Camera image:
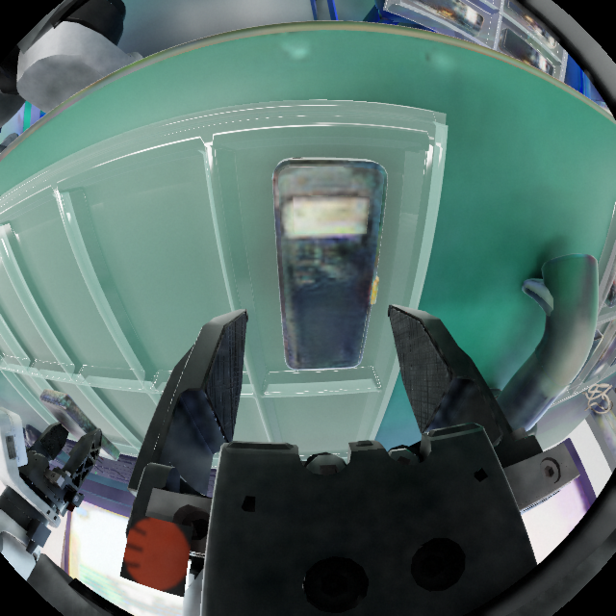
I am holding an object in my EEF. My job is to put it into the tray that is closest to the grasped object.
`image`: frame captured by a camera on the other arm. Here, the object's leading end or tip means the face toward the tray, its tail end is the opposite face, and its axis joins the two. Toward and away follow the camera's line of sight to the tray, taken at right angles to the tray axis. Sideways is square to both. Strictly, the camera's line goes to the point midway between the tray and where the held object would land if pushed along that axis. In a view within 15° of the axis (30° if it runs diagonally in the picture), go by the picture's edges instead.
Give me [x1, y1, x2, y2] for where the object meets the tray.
[0, 310, 220, 530]
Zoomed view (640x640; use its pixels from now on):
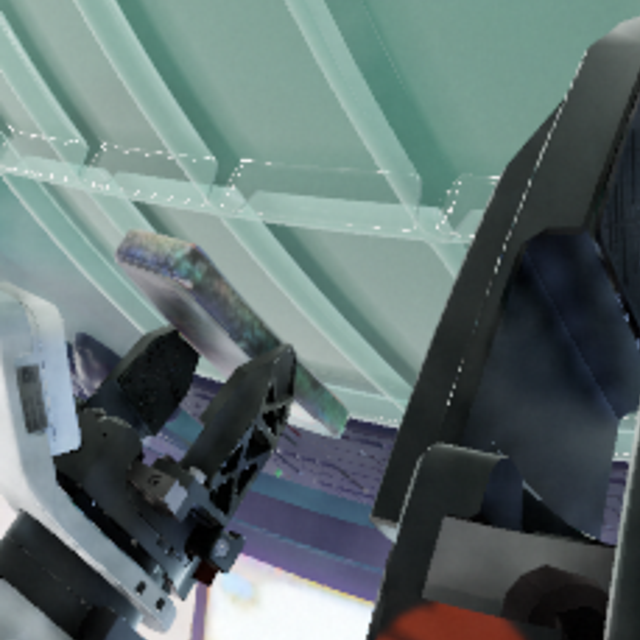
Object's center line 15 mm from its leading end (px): (229, 360)
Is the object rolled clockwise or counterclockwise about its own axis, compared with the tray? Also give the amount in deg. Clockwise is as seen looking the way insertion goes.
Clockwise, 2.1°
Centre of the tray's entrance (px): (257, 326)
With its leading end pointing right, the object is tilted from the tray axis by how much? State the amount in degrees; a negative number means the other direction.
1.4
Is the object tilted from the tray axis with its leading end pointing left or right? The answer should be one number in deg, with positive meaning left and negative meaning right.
-1.4
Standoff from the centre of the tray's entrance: 7 mm
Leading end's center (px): (244, 328)
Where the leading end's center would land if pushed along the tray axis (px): (250, 313)
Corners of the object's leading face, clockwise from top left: (127, 222), (199, 242), (354, 411), (280, 390)
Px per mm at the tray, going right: 2.5
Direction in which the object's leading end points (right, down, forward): [-0.02, -0.58, 0.81]
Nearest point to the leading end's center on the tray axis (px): (250, 341)
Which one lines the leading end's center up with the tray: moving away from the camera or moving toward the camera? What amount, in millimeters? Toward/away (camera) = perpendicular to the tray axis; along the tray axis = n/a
Can't tell exactly from this view: somewhere between 3 mm toward and 14 mm away. I'd look again from closer, or from another side.
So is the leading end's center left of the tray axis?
Yes
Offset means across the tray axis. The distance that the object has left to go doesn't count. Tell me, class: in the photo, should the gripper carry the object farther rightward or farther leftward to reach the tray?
It should carry it farther rightward.
